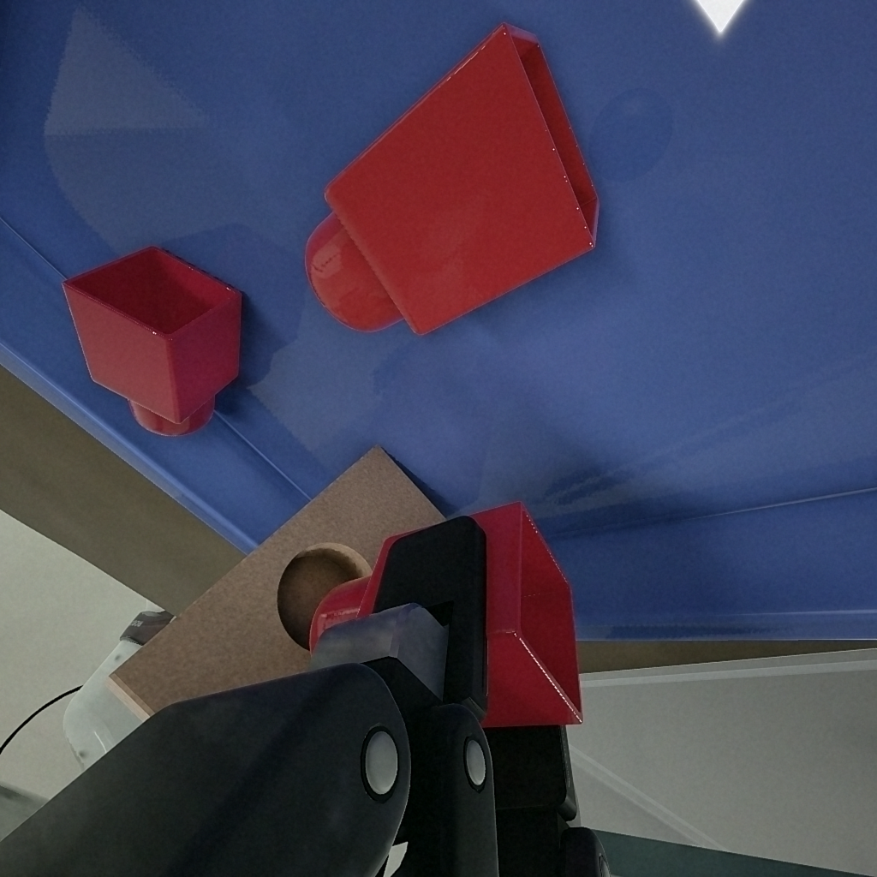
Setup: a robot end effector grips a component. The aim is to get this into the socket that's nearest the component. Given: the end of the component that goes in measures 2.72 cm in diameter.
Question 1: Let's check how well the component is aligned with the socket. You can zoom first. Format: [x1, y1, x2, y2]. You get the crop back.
[170, 417, 630, 877]
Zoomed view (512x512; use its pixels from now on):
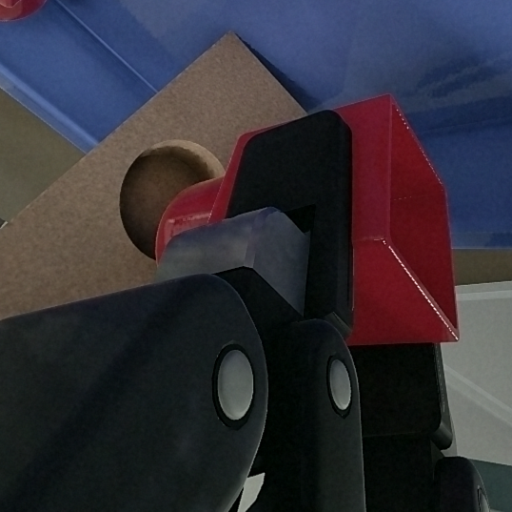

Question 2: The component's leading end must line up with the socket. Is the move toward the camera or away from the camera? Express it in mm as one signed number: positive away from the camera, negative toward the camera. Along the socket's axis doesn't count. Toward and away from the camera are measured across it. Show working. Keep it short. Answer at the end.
Leading end at [188, 246], socket at [179, 198]
Gap along the axis ≈ 12.0 mm
Pushed straight in, it lands at [168, 252]
Its miss has a component of 26.1 px toward the camera
Scale that way ≈ 3.79 px/mm
Offset = 26.1 / 3.79 = 6.9 mm
Answer: +6.9

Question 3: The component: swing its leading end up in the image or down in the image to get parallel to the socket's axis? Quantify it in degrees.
Down, 9 degrees

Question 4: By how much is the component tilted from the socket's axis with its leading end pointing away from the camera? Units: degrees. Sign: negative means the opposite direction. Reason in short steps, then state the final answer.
If it were straight, the component would be seen about 25° from end-on
It's seen about 47° from end-on
Its rear end leans 47 - 25 = 22° away from the camera, so its leading end points toward the camera
Answer: -22

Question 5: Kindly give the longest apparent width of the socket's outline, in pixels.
125 px

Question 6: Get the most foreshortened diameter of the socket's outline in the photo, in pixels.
112 px

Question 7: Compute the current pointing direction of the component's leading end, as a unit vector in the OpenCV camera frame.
[-0.85, 0.32, 0.41]

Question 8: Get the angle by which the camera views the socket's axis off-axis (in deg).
25 degrees

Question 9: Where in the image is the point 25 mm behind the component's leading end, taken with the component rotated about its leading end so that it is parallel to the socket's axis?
[241, 228]

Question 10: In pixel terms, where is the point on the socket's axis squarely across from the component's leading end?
[199, 188]
